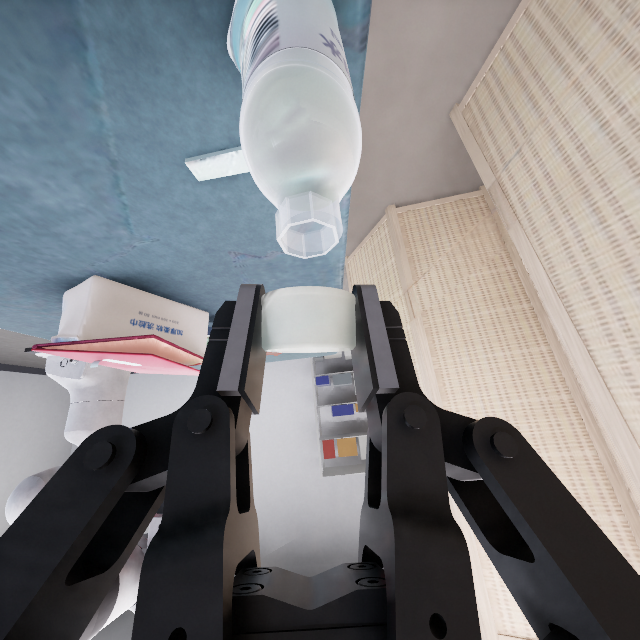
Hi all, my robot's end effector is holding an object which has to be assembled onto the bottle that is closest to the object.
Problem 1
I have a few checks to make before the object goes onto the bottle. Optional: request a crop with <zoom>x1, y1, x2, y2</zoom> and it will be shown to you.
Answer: <zoom>170, 150, 440, 420</zoom>
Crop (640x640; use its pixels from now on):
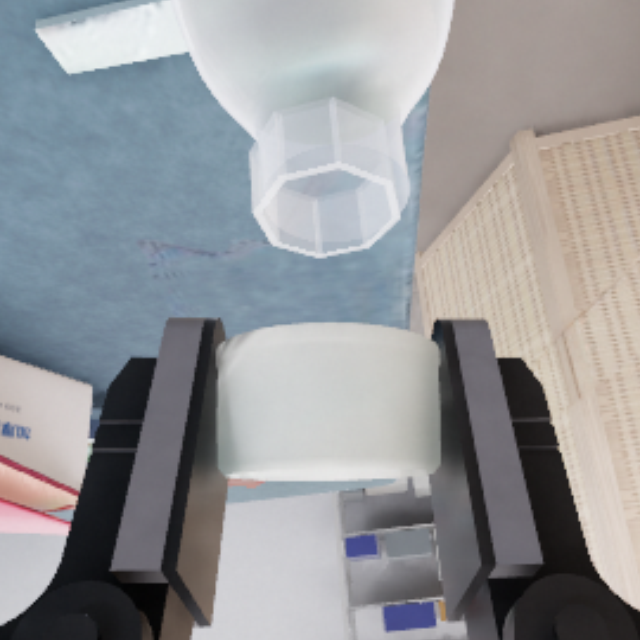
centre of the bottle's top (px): (328, 215)
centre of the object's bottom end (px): (328, 356)
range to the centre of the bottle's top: 11.0 cm
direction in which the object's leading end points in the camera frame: [-0.02, -0.98, 0.18]
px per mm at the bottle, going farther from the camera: 3.6
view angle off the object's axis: 75°
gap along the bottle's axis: 31.2 mm
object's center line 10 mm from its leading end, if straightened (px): (334, 422)
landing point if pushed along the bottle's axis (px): (312, 180)
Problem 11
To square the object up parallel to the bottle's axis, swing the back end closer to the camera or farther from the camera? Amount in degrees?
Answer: 9° closer
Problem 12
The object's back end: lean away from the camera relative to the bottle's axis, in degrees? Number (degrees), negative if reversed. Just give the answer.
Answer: +9
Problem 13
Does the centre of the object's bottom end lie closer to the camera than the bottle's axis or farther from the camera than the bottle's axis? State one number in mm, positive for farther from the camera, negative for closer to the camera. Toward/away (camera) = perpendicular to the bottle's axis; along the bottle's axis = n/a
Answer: -9.3
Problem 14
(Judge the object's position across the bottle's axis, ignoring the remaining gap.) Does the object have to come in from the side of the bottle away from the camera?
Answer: No
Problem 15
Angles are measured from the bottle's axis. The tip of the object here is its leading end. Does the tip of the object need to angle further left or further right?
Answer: Further left
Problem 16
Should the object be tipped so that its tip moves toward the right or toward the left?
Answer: Its tip should move toward the left.
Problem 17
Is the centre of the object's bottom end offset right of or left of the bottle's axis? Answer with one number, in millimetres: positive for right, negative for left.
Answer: -2.2
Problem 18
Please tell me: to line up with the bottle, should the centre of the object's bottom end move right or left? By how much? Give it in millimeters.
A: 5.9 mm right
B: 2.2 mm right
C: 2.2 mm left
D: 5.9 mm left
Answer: B
